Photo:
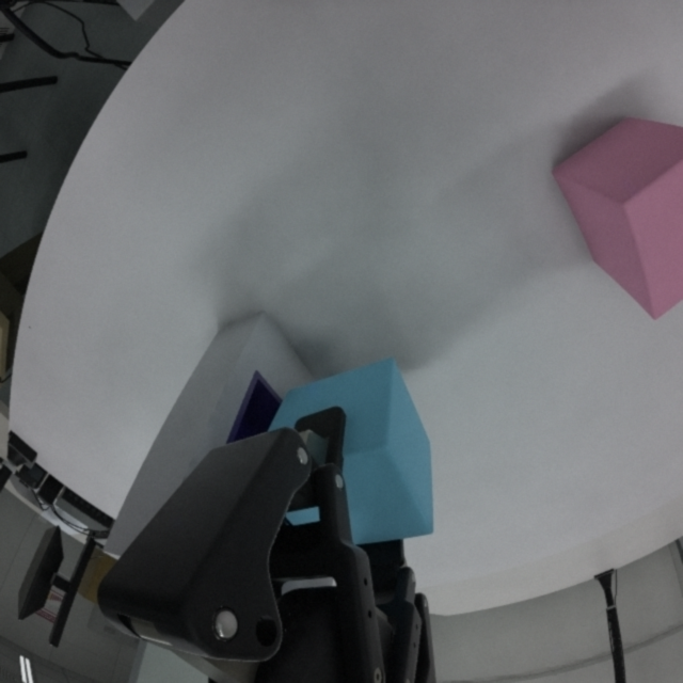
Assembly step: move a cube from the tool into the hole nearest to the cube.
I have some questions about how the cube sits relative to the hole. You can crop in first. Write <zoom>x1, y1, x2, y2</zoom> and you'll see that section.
<zoom>120, 320, 420, 620</zoom>
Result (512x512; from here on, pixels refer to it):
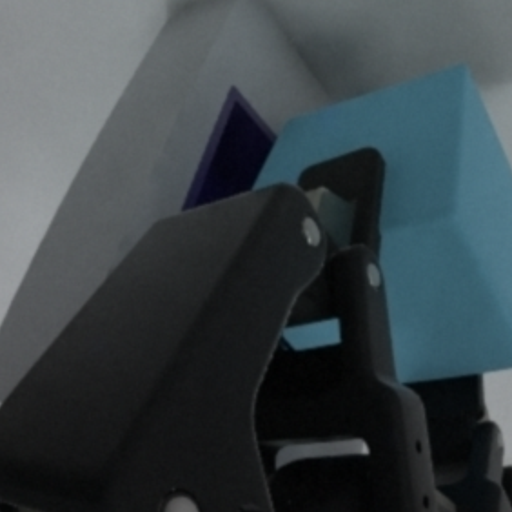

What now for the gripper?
Roll the cube 11 degrees anticlockwise, as seen from its tail end. Shift the cube 4 mm toward the top of the picture and 11 mm nearer to the camera. Then slide it straight in.
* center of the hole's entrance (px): (271, 244)
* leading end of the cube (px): (307, 253)
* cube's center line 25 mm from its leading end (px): (382, 238)
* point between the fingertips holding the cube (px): (400, 236)
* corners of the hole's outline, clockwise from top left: (235, 98), (339, 216), (311, 382), (166, 282)
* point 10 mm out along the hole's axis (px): (299, 239)
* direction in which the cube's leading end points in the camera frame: [-0.89, 0.32, 0.33]
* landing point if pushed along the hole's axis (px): (294, 255)
